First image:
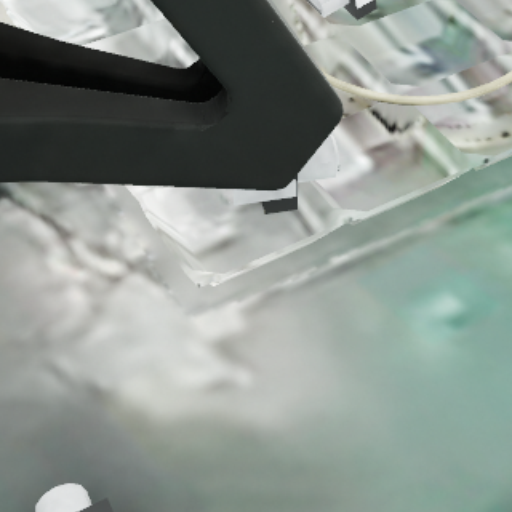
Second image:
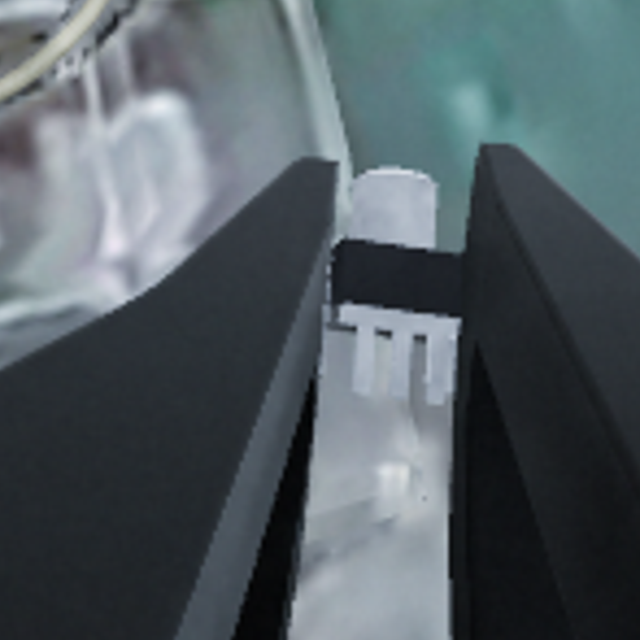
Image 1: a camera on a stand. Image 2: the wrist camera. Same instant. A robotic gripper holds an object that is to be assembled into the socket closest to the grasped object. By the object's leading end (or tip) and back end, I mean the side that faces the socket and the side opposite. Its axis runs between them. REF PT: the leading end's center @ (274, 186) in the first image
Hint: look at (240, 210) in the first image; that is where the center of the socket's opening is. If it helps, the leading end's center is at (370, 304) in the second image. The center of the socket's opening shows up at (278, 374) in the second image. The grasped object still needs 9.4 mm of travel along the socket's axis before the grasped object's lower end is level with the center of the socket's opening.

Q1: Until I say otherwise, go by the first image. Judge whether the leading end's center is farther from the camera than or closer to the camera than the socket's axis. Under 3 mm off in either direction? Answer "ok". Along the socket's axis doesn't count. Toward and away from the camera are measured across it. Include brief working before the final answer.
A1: The first image: leading end at (274, 186), socket at (240, 210)
The second image: leading end at (370, 304), socket at (278, 374)
Let g be the gap along the axis, d the offset away from the first image's camera, and s the offset to the right in the first image
s ≈ 4.9 mm
In the first image it looks 3.2 mm out along the axis: 0.66 g + 0.75 d - 0.02 s = 3.2
In the second image it looks 8.5 mm out along the axis: 0.27 g - 0.62 d + 0.74 s = 8.5
Solving: g = 9.3 mm, d = -3.8 mm
Final answer: Closer

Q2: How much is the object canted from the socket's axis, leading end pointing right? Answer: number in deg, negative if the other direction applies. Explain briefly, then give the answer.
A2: Leading end at (274, 186)
10 mm back along its center line: (274, 136)
If it were straight, that would be at (274, 135)
The difference has a component of 0.7 px left
At about 7.49 px/mm, that's 0.7 / 7.49 = 0.1 mm
Its back end leans asin(0.1 / 10) = 1° that way, so its leading end points right
Final answer: 1

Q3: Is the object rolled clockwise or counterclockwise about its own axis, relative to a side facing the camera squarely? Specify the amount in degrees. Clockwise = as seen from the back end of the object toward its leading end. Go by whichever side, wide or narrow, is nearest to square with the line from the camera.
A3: 10° counterclockwise

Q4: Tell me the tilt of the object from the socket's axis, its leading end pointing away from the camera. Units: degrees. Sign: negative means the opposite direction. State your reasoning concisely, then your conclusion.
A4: If it were straight, the object would be seen about 42° from end-on
It's seen about 42° from end-on
Its back end leans 42 - 42 = 0°
Final answer: 0

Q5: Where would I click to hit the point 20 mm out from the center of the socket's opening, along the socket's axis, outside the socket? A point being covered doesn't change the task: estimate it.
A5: (238, 113)

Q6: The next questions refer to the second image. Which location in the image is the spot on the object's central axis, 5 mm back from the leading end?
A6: (389, 291)

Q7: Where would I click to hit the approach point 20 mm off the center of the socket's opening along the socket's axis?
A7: (344, 327)

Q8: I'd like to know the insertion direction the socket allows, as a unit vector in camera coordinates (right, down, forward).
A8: [-0.27, 0.41, 0.87]

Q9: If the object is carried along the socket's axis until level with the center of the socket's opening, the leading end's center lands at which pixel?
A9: (338, 327)

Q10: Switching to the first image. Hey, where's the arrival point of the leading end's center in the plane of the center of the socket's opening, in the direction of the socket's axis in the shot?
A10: (274, 229)

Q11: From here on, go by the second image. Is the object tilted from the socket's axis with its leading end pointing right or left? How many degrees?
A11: 0°

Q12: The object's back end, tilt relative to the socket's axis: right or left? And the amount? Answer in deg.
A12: 0°
